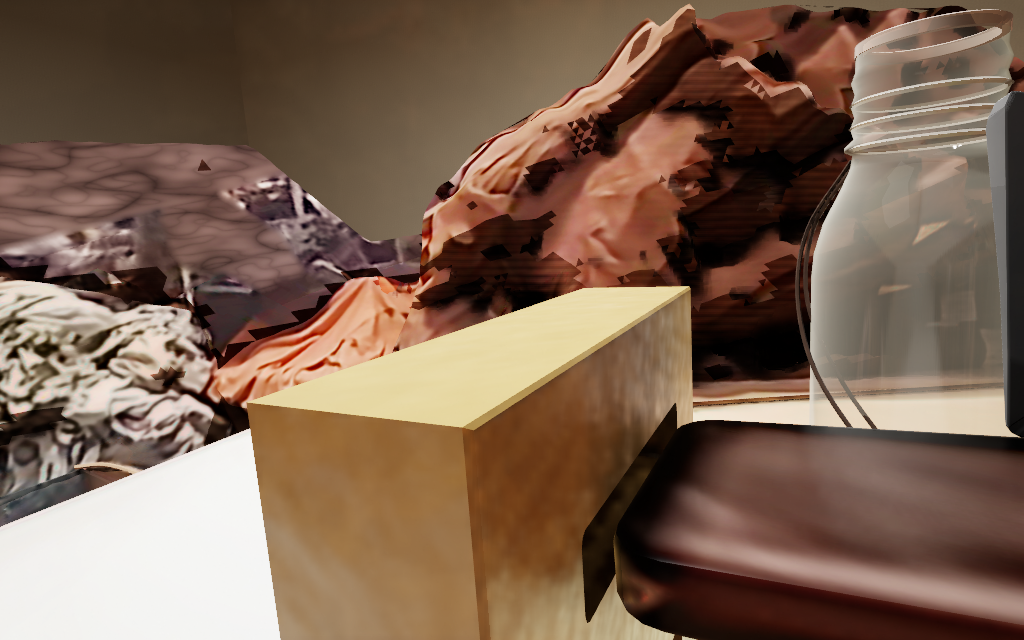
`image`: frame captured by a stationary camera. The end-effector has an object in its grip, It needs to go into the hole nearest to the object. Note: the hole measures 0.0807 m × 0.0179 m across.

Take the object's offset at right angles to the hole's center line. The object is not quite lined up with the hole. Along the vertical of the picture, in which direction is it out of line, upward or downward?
Downward

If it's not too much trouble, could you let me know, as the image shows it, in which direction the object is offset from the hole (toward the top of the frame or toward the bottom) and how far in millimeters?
Toward the bottom of the frame, 1.5 mm

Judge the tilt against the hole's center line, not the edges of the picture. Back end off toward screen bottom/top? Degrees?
Toward screen top, 2°

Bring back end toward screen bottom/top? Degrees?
Toward screen bottom, 2°

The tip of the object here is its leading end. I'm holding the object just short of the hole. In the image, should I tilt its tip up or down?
Up
